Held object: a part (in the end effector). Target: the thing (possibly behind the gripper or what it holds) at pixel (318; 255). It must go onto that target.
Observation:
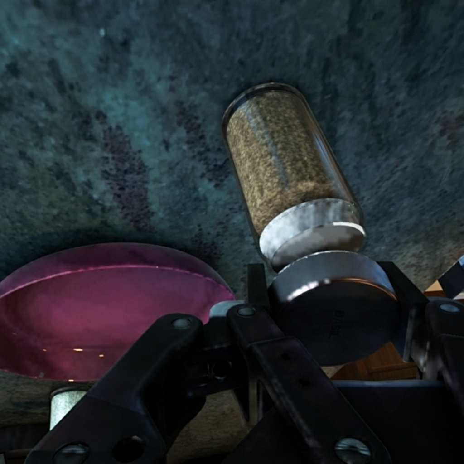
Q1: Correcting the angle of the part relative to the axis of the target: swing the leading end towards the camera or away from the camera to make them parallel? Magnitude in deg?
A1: 19 deg towards
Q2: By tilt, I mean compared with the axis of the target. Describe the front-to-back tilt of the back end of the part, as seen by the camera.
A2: Leaning toward the camera
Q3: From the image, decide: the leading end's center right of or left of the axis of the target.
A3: Left
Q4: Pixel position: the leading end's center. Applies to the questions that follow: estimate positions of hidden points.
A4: [325, 297]
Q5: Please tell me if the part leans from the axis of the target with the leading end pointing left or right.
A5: Right
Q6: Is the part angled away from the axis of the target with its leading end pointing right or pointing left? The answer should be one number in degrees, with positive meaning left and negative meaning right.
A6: -3
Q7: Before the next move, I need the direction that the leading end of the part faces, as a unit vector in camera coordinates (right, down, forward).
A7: [-0.03, -0.60, 0.80]
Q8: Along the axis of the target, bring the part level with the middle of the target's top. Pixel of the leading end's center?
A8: [310, 257]
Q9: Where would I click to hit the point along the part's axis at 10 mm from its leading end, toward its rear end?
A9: [332, 318]
